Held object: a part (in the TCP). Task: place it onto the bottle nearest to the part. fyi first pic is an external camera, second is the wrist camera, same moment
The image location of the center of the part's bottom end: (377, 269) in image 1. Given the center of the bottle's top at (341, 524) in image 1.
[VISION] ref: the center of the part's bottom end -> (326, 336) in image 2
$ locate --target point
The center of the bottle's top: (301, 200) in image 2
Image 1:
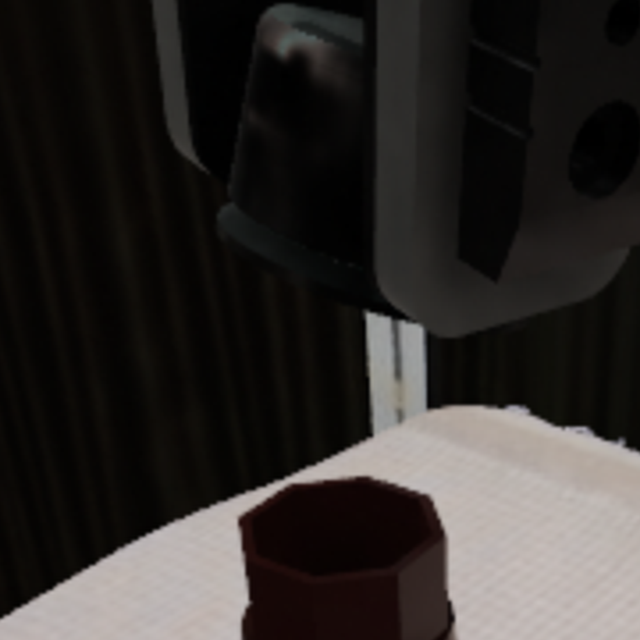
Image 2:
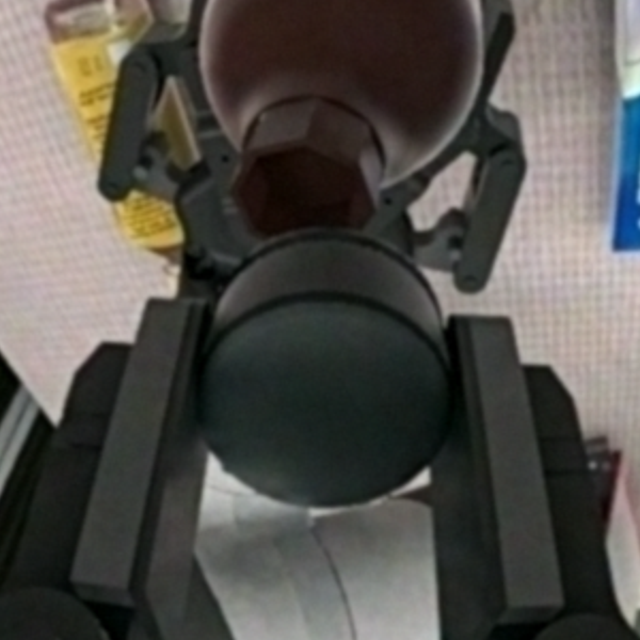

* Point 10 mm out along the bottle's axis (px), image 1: (334, 442)
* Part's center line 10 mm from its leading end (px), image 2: (325, 378)
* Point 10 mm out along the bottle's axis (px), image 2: (292, 240)
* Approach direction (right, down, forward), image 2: [0.14, -0.68, 0.72]
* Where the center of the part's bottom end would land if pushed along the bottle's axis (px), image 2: (349, 196)
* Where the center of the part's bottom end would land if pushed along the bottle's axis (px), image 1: (391, 548)
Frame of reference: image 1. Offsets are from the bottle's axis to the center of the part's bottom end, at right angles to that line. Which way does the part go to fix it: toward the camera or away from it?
Away from the camera, 5.6 mm.
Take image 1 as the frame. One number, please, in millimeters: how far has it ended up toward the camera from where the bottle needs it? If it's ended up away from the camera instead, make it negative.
+5.6 mm
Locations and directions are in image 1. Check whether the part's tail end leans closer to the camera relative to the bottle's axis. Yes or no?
No
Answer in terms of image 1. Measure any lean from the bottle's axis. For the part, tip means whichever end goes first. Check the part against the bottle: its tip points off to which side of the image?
Left
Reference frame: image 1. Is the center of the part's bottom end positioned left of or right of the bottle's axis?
Right
